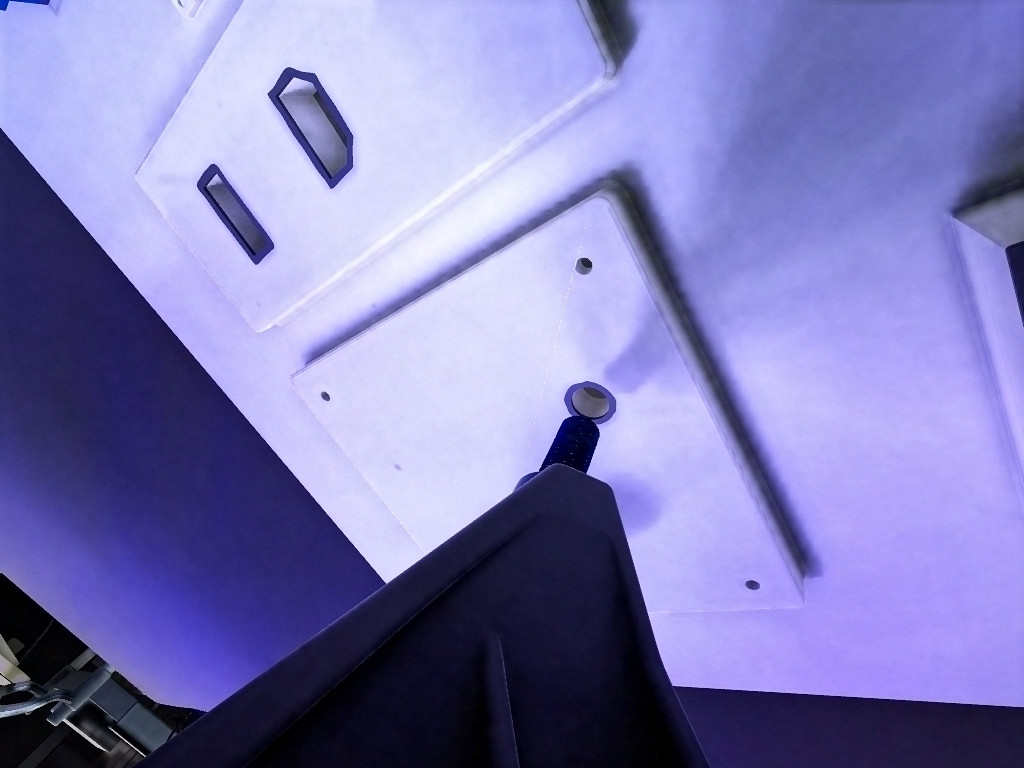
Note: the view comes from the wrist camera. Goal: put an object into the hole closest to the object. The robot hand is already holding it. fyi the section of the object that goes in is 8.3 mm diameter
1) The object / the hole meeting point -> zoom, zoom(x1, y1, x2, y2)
zoom(500, 330, 650, 480)
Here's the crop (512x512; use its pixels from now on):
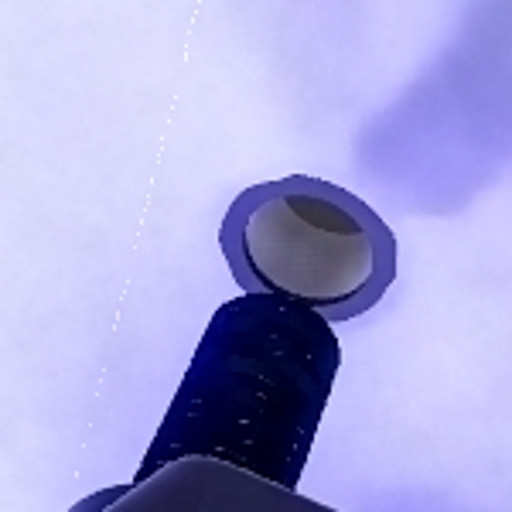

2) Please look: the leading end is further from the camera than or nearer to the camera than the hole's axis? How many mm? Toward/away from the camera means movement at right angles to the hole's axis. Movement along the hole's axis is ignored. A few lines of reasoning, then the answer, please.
Leading end at (274, 343), hole at (306, 251)
Gap along the axis ≈ 12.3 mm
Pushed straight in, it lands at (320, 236)
Its miss has a component of 20.1 px nearer to the camera
Scale that way ≈ 12.2 px/mm
Offset = 20.1 / 12.2 = 1.6 mm
Final answer: 1.6 mm nearer
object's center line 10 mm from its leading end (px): (228, 449)
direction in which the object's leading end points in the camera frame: [0.37, -0.52, 0.77]
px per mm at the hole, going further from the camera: 12.1
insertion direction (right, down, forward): [0.37, -0.50, 0.78]
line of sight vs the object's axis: 40°
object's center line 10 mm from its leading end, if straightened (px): (228, 447)
